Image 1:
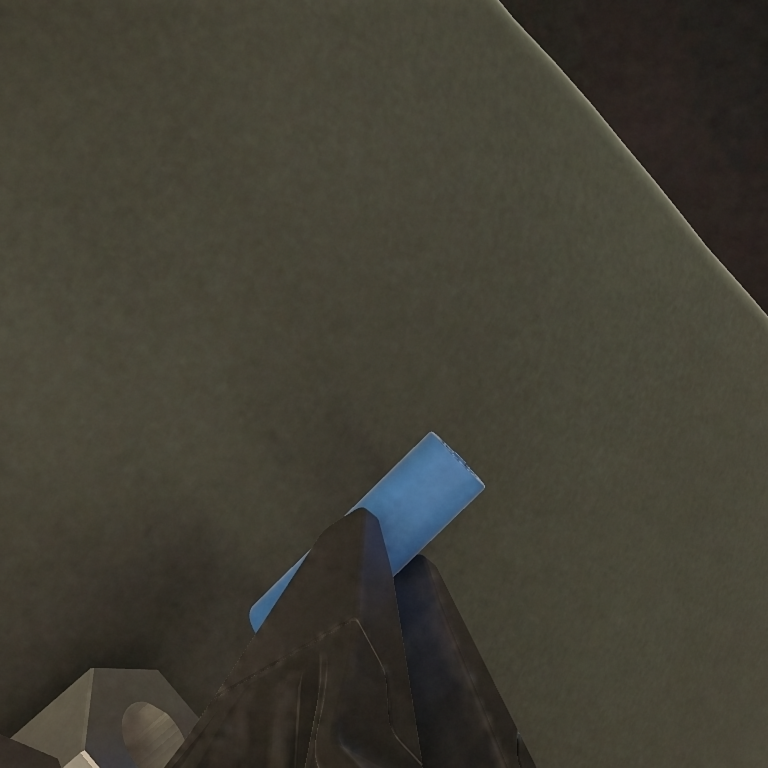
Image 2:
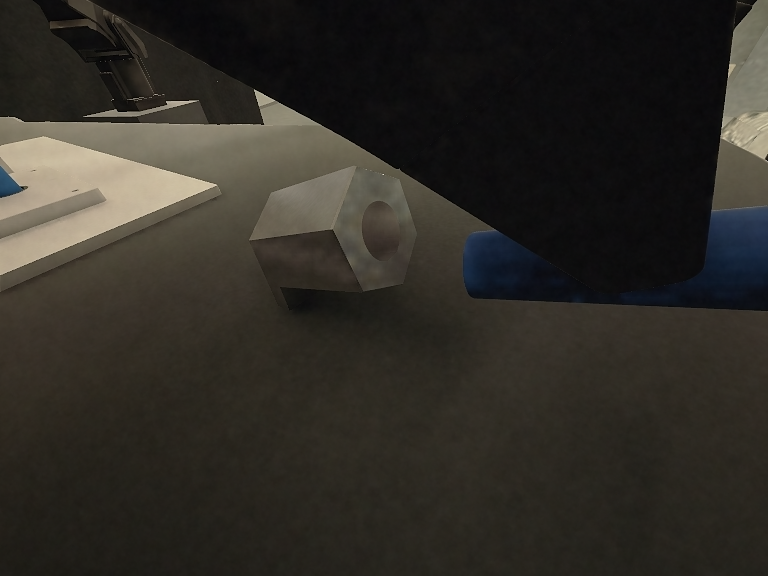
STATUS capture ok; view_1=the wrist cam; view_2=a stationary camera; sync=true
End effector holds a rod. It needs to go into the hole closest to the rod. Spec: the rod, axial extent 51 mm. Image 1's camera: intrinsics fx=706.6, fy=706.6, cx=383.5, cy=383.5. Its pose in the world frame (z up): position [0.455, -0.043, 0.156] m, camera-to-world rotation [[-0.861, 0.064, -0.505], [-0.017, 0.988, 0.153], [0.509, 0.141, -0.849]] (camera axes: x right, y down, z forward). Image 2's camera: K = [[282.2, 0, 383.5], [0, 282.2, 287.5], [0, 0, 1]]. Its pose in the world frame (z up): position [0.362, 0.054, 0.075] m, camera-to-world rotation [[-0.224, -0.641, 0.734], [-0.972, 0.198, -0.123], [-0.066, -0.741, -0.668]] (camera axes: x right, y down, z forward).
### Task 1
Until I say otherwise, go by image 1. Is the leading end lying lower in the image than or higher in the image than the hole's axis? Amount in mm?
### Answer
0.5 mm higher
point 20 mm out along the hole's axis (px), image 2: x=449, y=224
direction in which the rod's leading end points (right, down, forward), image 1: [-0.71, 0.70, 0.06]
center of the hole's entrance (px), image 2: x=382, y=231

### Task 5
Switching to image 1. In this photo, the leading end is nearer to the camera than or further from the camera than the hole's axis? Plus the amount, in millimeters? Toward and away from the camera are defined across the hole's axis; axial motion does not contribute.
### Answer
9.6 mm further
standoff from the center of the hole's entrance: 25.0 mm
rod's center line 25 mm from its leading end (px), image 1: x=364, y=550
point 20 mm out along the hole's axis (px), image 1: x=238, y=673
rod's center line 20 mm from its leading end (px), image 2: x=578, y=263
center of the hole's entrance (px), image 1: x=157, y=742
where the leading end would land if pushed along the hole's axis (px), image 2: x=382, y=266
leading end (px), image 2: x=468, y=265
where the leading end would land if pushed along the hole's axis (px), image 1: x=178, y=720

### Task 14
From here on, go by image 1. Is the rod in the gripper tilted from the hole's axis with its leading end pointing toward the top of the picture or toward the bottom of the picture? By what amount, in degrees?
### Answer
4° down
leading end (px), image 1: x=273, y=639
